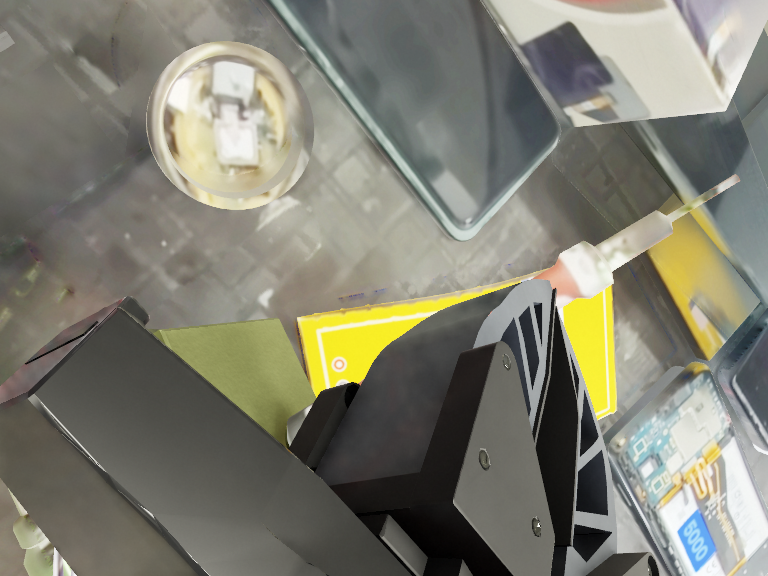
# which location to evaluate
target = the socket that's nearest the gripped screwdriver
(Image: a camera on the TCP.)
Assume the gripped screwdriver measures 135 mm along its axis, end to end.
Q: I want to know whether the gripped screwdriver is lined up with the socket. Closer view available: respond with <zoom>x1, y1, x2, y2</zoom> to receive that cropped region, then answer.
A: <zoom>230, 380, 350, 500</zoom>
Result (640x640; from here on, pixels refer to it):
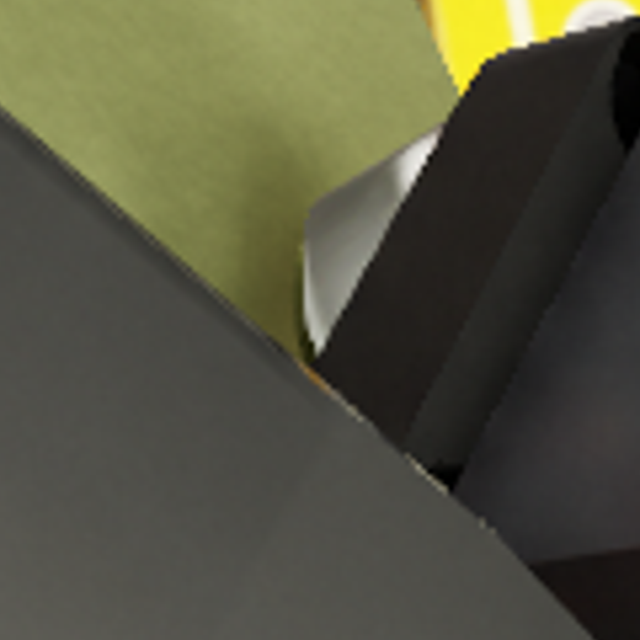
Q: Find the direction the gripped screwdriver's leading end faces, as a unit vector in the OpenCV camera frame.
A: [-0.84, 0.53, 0.14]
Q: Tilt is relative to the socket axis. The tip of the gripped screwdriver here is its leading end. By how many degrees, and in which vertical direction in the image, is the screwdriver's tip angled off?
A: 3° down
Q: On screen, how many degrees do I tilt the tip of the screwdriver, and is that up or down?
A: 3°, up
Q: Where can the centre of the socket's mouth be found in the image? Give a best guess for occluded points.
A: (389, 354)
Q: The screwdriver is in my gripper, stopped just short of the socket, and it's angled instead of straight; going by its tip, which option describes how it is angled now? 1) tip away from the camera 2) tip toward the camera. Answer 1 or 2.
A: 2
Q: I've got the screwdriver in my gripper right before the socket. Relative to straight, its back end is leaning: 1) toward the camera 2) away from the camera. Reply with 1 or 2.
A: 2
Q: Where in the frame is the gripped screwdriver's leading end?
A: (349, 348)
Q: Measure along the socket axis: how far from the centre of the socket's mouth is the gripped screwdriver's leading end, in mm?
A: 2.1 mm
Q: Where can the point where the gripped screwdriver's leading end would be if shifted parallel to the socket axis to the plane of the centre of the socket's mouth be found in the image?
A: (319, 364)
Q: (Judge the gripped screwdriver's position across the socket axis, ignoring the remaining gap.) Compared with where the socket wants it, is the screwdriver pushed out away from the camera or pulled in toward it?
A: Pulled in
